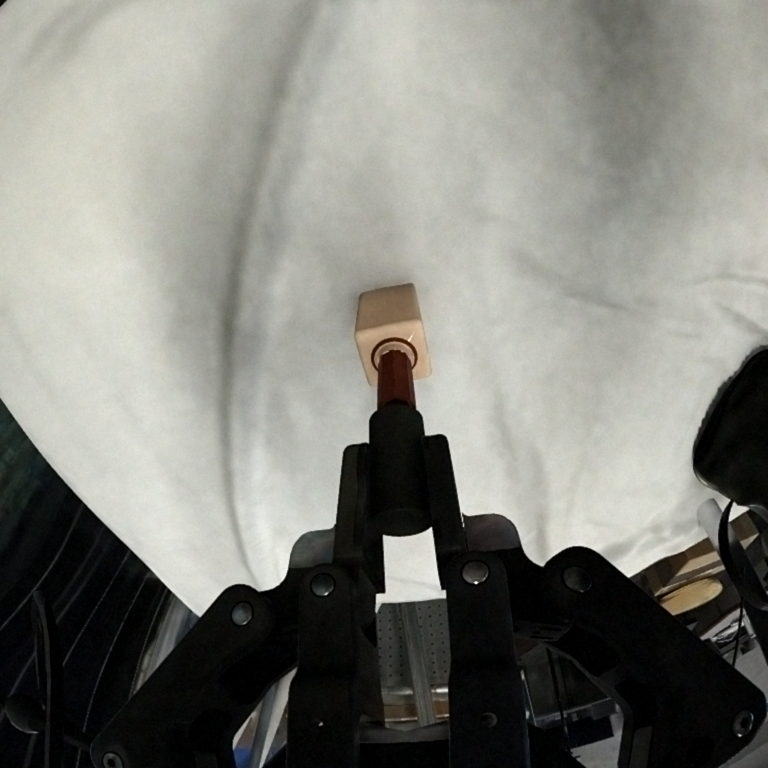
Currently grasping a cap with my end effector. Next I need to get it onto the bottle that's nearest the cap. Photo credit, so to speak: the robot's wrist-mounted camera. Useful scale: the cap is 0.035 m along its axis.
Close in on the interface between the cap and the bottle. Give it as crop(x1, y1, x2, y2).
crop(320, 380, 510, 570)
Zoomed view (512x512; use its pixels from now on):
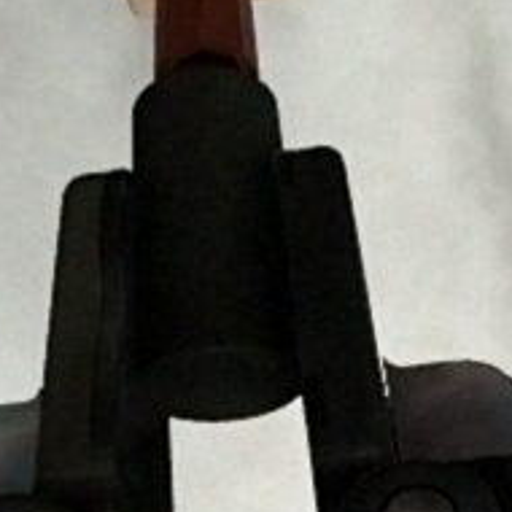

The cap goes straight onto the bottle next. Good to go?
Not yet. Swing the cap's back end 9° closer to the camera, pivoting on its leading end. Then push it straight on.

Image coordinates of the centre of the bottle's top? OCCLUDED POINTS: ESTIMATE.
(206, 81)

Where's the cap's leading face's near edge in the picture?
(202, 63)

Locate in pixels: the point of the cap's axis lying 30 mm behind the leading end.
(219, 347)

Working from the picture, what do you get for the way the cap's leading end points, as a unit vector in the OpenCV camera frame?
[-0.03, -0.69, 0.72]

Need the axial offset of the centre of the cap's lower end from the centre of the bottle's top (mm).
6.4 mm

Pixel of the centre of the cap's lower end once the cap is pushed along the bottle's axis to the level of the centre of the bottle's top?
(203, 78)

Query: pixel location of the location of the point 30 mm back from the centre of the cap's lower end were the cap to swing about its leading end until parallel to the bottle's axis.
(212, 321)
